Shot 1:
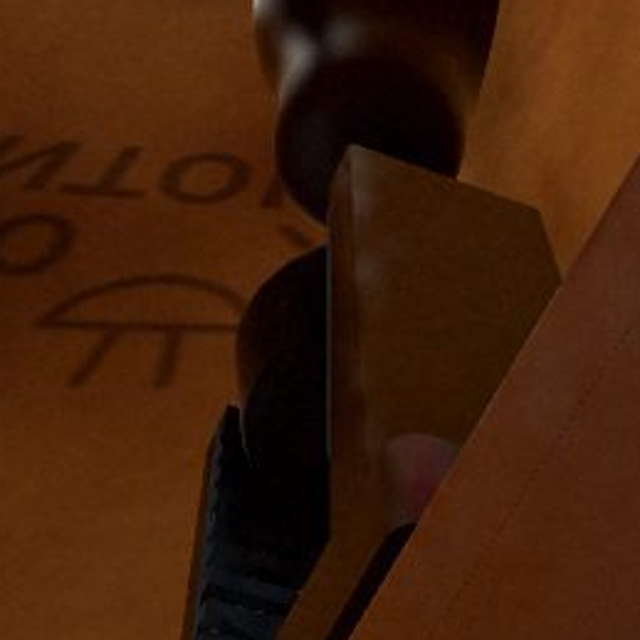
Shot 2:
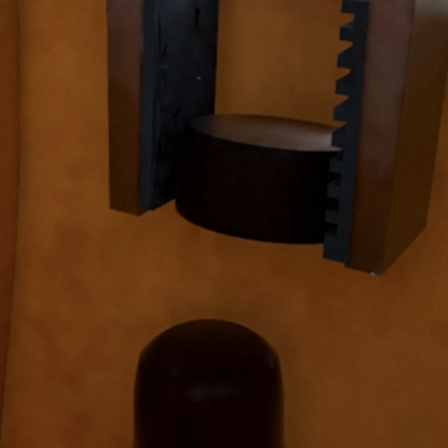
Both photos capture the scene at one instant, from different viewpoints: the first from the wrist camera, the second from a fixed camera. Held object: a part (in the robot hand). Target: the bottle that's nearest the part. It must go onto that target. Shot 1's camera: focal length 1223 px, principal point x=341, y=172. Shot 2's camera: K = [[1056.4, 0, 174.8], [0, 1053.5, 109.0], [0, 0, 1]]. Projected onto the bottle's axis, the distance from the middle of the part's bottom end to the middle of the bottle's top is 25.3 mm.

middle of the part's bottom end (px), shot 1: x=365, y=339
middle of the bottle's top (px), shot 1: x=364, y=169
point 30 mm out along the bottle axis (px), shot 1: x=346, y=290
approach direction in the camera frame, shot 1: [0.09, -0.46, 0.88]
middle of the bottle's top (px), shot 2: x=208, y=346
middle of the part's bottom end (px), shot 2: x=267, y=217
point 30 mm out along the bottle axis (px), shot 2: x=207, y=194
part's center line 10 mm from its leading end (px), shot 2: x=273, y=159
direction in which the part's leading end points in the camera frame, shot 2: [-0.09, 0.98, 0.17]
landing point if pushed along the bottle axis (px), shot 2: x=265, y=344
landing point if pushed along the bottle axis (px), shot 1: x=377, y=233
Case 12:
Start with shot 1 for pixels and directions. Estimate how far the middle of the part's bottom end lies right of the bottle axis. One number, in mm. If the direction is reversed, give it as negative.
3
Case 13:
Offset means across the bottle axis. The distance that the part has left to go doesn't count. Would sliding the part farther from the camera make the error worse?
Yes
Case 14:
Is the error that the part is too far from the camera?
Yes
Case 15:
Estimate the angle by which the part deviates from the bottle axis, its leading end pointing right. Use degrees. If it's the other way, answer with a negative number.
-13
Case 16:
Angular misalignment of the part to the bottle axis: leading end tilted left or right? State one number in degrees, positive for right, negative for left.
-13
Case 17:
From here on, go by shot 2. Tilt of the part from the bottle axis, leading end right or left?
left
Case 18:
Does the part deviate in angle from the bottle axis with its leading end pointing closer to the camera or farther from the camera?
closer
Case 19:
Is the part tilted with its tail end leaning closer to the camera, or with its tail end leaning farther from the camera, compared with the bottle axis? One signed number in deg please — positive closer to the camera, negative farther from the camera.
-12
